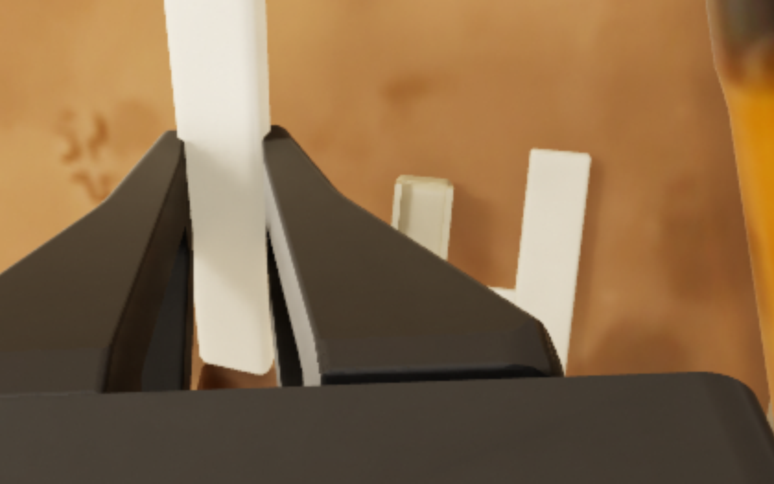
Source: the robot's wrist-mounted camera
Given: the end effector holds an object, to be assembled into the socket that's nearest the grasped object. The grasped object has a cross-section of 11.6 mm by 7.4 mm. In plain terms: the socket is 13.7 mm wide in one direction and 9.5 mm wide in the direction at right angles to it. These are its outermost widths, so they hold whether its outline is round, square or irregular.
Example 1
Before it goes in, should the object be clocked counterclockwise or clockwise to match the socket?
counterclockwise

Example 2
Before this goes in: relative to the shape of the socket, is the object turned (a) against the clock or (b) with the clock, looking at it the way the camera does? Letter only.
b

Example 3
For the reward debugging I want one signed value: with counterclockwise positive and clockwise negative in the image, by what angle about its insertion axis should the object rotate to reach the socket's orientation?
7°

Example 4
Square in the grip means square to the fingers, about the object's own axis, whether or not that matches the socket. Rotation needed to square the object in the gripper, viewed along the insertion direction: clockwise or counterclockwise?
Counterclockwise

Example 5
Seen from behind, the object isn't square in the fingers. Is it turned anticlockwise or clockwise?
clockwise

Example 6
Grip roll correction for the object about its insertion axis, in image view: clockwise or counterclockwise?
counterclockwise

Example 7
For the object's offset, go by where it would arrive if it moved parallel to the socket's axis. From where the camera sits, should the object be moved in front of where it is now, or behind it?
behind

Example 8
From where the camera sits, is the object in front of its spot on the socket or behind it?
in front

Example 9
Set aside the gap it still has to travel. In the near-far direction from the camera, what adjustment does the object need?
Move it farther from the camera.
